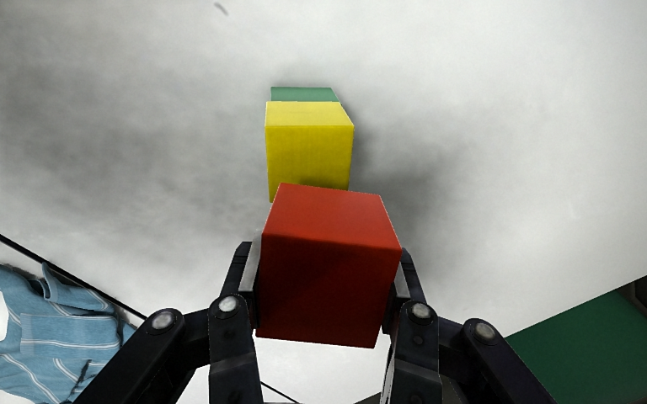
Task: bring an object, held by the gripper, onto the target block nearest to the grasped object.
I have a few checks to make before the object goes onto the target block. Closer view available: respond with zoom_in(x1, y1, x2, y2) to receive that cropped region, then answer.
zoom_in(170, 54, 520, 404)
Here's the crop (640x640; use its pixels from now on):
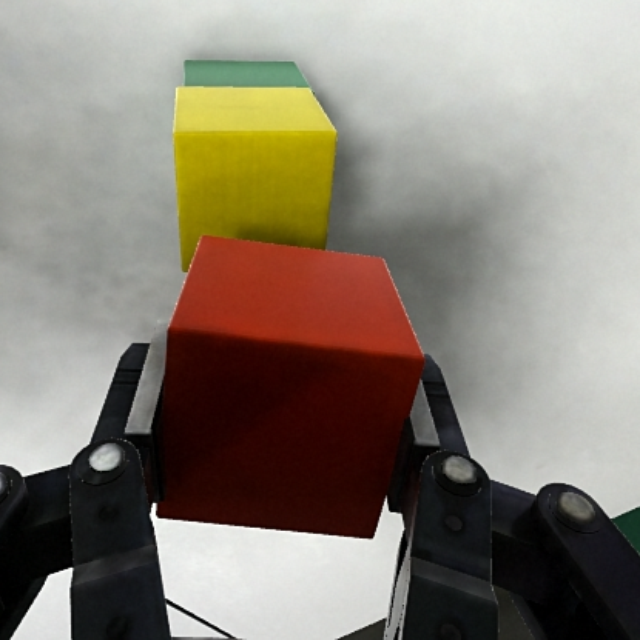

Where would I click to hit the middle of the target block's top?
(255, 206)

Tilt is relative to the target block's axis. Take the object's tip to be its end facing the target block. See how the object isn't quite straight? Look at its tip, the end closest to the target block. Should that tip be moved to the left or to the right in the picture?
Left

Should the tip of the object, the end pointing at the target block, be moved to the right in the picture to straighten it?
No

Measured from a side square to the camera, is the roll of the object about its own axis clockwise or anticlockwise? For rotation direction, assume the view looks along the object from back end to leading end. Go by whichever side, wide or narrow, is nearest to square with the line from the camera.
clockwise

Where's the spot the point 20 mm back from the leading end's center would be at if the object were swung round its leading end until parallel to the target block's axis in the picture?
(291, 374)

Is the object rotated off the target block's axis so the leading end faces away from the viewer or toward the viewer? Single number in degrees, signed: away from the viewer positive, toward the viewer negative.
10

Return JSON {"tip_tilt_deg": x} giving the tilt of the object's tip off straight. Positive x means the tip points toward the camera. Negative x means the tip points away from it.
{"tip_tilt_deg": -10}

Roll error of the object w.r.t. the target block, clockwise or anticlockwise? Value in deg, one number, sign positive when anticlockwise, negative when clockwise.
-6

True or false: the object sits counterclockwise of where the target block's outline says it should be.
False.

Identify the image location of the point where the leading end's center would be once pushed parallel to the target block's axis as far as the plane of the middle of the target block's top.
(266, 255)

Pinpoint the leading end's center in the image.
(280, 324)

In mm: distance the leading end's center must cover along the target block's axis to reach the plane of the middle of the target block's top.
38 mm

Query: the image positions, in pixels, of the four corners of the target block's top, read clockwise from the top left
(172, 132), (339, 131), (325, 269), (181, 274)

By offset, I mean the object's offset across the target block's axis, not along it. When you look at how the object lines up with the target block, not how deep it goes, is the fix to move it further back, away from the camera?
No

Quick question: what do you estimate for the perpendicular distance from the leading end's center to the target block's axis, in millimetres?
19 mm
